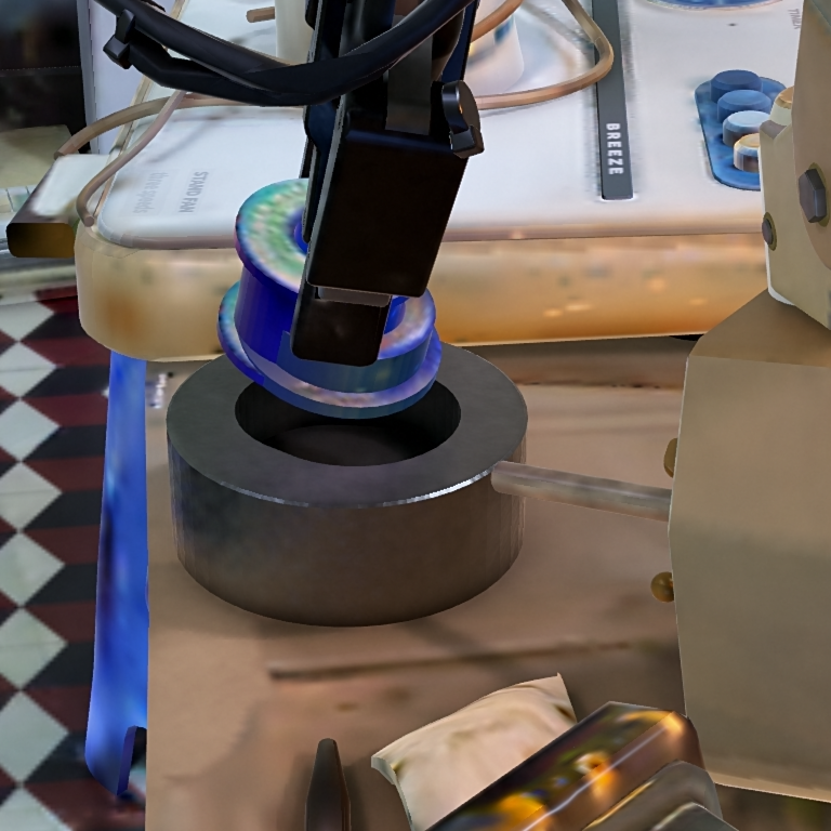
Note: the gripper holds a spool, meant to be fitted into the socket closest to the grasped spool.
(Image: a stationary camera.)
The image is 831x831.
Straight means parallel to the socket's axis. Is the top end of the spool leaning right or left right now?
Right

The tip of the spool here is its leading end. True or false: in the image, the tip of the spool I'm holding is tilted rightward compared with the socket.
False

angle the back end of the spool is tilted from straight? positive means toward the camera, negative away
+13°

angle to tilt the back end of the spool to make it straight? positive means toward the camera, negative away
-13°

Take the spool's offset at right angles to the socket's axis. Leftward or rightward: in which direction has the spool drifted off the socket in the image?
Leftward
